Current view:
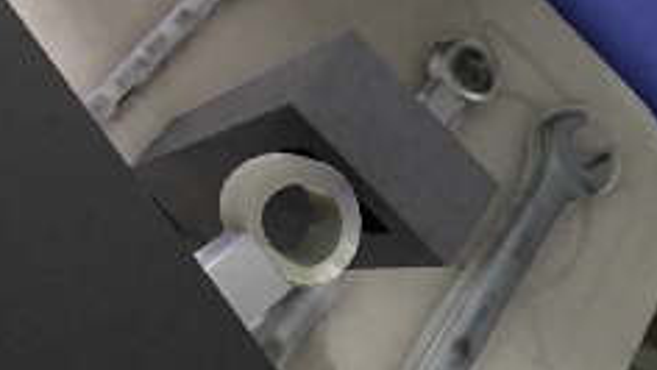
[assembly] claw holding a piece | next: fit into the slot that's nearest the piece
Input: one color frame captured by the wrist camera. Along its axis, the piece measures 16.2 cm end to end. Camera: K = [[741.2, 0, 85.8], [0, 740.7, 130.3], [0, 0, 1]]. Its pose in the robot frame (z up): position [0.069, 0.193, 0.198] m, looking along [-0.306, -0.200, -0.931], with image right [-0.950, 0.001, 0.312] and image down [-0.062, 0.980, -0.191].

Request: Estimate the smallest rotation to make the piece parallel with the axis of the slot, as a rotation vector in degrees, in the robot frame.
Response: [8, -7, 9]

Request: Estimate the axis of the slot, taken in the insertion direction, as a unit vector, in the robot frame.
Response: [-0.67, -0.74, 0.00]

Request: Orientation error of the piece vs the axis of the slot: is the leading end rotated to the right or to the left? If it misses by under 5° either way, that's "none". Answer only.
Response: right

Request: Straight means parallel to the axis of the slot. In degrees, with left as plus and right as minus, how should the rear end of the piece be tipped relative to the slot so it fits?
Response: -13°

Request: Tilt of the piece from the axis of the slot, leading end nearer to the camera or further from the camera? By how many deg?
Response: 6° nearer

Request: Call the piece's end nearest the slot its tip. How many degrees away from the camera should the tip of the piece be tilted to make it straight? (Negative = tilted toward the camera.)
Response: 6°

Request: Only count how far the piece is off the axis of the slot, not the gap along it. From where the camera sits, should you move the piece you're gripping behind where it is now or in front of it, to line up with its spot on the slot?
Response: Behind

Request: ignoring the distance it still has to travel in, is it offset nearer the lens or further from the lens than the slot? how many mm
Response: nearer the lens, 16.7 mm

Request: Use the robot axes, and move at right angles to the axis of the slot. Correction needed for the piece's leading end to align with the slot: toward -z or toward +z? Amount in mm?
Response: 15.1 mm -z

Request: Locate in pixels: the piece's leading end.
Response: (339, 179)

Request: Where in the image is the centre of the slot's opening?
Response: (332, 191)

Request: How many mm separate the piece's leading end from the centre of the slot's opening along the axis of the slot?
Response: 6.6 mm

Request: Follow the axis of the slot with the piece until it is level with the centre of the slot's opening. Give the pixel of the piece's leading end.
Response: (358, 154)

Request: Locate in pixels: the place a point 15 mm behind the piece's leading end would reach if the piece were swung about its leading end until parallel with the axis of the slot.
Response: (293, 242)
